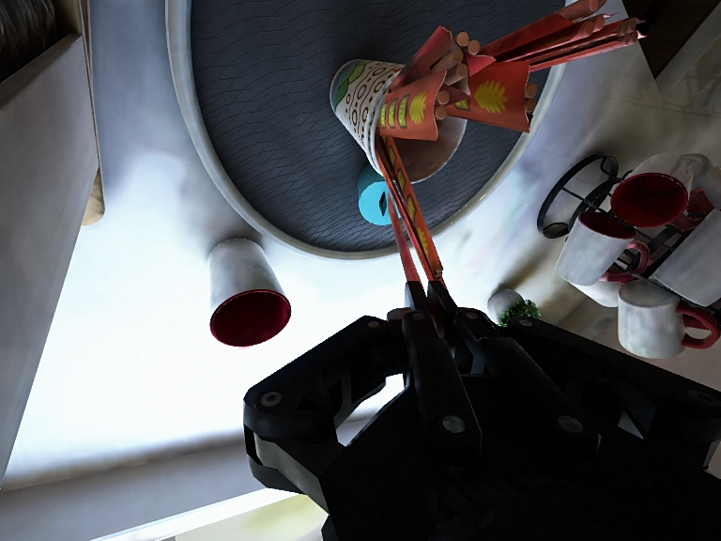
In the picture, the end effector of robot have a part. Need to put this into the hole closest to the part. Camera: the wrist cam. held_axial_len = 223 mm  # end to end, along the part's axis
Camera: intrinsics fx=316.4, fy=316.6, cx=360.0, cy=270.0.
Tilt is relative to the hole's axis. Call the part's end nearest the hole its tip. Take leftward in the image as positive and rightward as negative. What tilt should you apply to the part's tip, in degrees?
-2°
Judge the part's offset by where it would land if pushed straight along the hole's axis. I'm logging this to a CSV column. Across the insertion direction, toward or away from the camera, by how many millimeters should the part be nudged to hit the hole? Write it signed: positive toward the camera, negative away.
-3.0
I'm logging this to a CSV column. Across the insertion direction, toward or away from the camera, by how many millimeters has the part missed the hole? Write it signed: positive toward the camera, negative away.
3.0
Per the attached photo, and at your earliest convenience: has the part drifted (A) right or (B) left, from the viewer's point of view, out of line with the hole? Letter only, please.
A
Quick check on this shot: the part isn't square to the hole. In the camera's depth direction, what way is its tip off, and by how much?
Away from the camera, 9°
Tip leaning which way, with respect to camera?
Away from the camera.
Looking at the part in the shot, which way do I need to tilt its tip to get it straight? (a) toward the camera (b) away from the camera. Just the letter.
a
